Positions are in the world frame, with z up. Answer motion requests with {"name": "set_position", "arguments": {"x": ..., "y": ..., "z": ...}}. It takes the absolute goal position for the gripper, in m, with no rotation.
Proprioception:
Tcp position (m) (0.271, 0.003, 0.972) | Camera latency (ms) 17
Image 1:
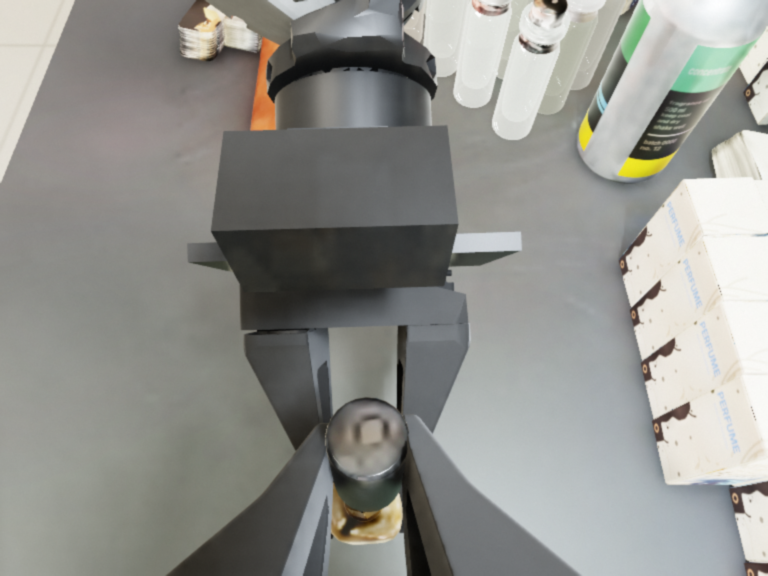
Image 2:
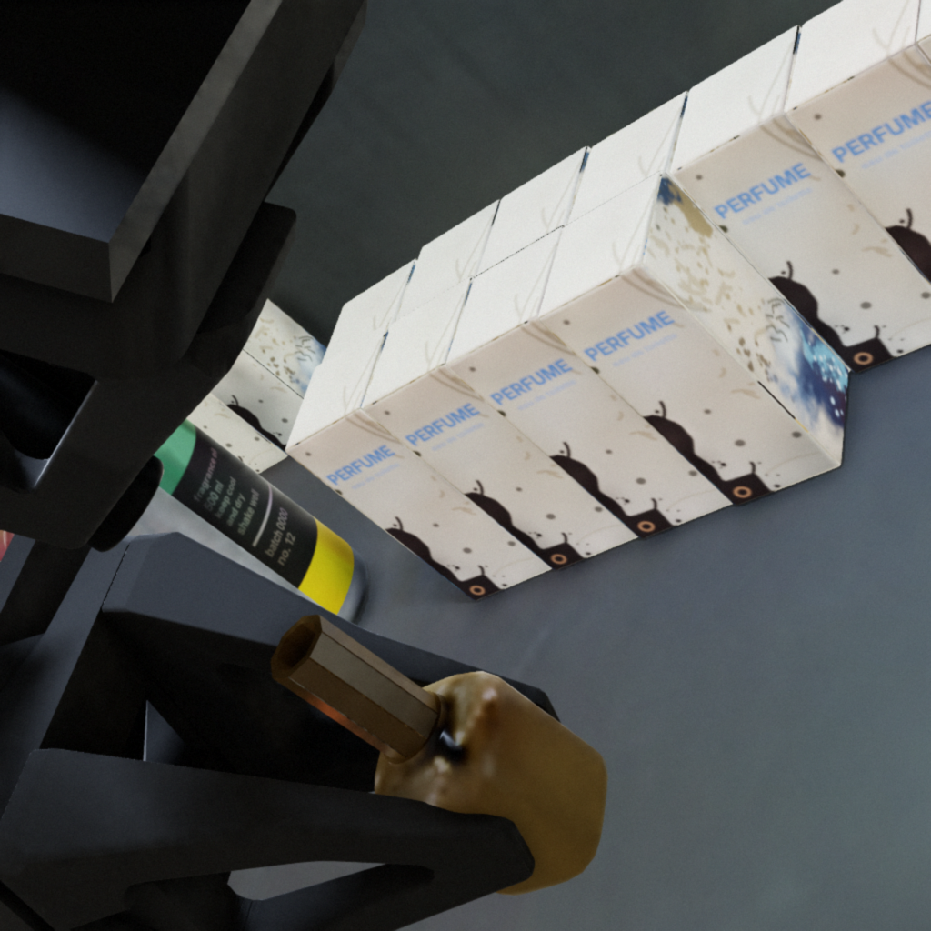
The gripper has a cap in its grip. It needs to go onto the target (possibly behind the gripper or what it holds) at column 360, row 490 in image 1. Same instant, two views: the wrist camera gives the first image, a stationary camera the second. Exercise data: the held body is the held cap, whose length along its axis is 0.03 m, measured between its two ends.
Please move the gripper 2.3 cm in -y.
{"name": "set_position", "arguments": {"x": 0.271, "y": -0.020, "z": 0.972}}
